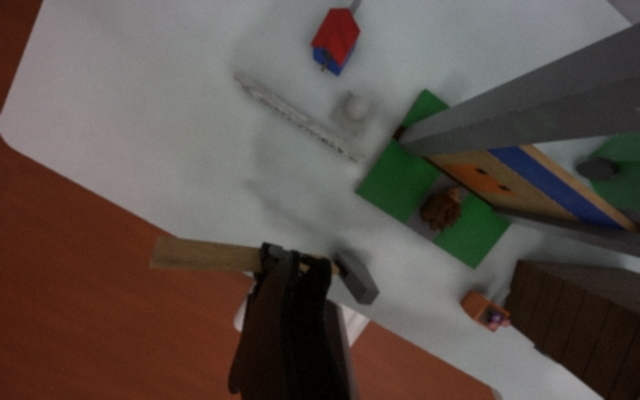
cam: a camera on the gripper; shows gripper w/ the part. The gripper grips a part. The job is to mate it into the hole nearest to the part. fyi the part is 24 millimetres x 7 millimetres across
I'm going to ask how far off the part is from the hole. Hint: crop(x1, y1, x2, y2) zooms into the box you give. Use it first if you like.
crop(290, 210, 390, 310)
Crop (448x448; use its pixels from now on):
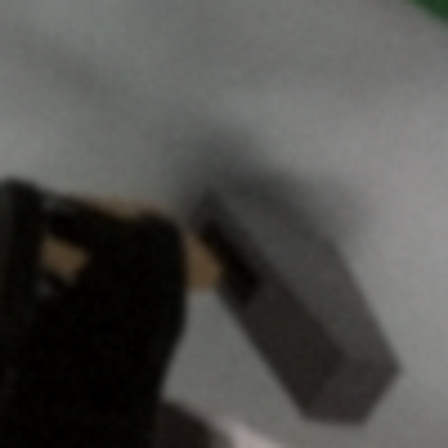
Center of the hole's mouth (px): (226, 260)
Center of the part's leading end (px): (188, 247)
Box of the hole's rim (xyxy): [193, 214, 263, 310]
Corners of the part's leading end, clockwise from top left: (168, 204), (223, 269), (209, 294), (156, 227)
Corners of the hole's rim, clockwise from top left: (211, 214), (263, 281), (243, 310), (193, 241)
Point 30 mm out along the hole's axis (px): (142, 238)
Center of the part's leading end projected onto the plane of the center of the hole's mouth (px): (248, 263)

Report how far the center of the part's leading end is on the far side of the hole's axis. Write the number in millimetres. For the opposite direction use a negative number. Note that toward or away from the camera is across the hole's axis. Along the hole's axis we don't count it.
-7.5

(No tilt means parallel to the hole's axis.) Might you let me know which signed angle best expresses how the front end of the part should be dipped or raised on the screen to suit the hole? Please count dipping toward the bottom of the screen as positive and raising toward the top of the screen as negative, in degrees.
+7°

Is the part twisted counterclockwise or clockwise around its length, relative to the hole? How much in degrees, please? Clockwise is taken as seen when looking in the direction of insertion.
1° counterclockwise
